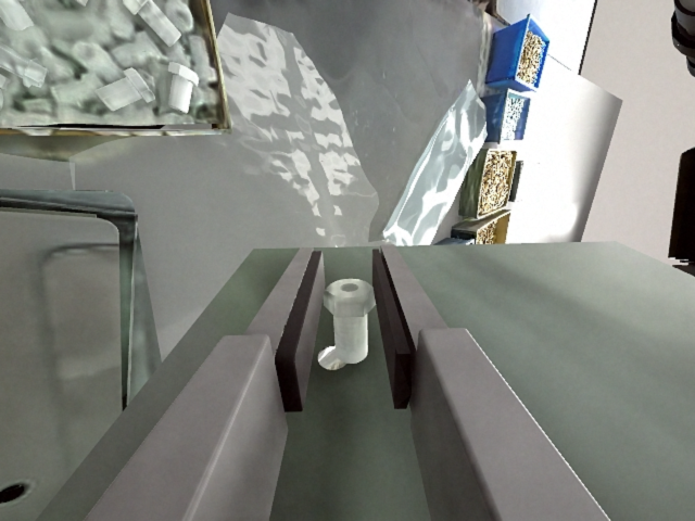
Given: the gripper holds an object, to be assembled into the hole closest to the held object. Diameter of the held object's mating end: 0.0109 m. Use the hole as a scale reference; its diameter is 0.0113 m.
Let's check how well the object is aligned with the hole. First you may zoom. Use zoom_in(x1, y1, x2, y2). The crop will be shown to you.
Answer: zoom_in(280, 250, 410, 380)
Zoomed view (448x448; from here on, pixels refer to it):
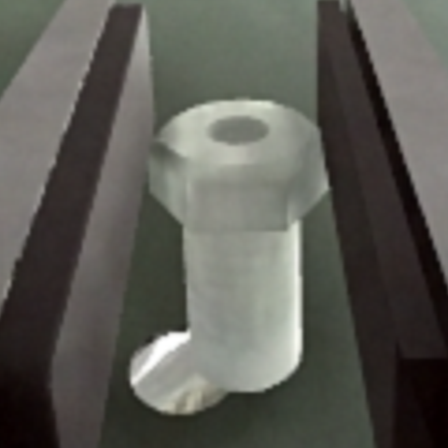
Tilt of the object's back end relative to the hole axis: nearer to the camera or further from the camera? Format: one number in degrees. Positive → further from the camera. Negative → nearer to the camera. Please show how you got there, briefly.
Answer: If it were straight, the object would be seen about 42° from end-on
It's seen about 50° from end-on
Its back end leans 50 - 42 = 8° further from the camera, so its leading end points nearer to the camera
Final answer: +8
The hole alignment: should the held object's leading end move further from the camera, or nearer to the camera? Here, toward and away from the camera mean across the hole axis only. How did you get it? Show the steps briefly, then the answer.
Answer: Leading end at (245, 357), hole at (184, 367)
Gap along the axis ≈ 3.7 mm
Pushed straight in, it lands at (246, 382)
Its miss has a component of 20.0 px nearer to the camera
Scale that way ≈ 7.89 px/mm
Offset = 20.0 / 7.89 = 2.5 mm
Final answer: further
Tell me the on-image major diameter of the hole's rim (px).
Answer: 109 px
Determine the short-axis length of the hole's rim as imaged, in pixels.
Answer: 87 px
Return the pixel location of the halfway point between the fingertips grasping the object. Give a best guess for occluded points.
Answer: (231, 59)
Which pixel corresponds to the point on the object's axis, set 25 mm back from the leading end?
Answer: (237, 130)
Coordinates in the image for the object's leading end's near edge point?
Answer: (250, 396)
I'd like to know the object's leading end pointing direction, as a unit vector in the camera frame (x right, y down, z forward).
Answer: [0.03, 0.94, 0.33]
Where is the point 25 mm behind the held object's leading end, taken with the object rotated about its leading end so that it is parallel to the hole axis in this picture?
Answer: (238, 152)
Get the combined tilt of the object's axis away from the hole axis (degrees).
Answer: 9 deg
